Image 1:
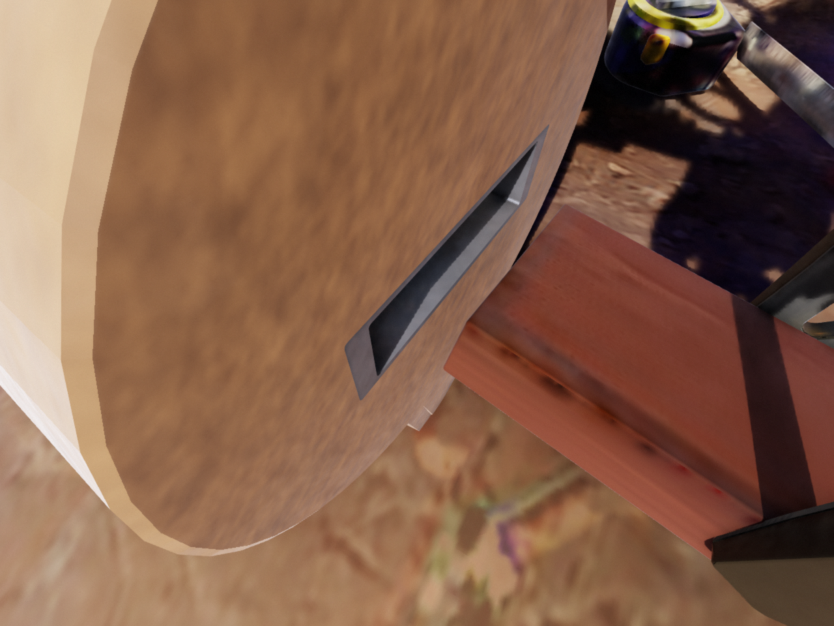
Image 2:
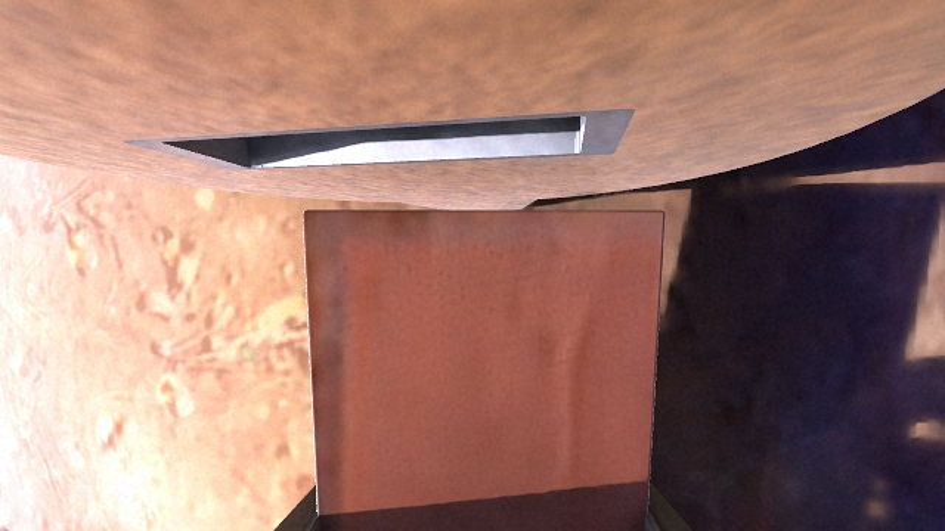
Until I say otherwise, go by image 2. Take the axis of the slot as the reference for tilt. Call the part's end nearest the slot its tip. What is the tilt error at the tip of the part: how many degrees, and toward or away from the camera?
6° toward the camera
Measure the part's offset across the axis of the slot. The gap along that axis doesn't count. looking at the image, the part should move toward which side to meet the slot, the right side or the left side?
the left side
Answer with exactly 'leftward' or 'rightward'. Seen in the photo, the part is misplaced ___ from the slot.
rightward
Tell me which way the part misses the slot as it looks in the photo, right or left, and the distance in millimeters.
Right, 18 millimeters
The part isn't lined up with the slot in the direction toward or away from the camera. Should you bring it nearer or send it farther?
Nearer
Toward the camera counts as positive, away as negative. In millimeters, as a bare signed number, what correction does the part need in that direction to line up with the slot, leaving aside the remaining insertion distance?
12
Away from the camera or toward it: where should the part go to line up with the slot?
Toward it
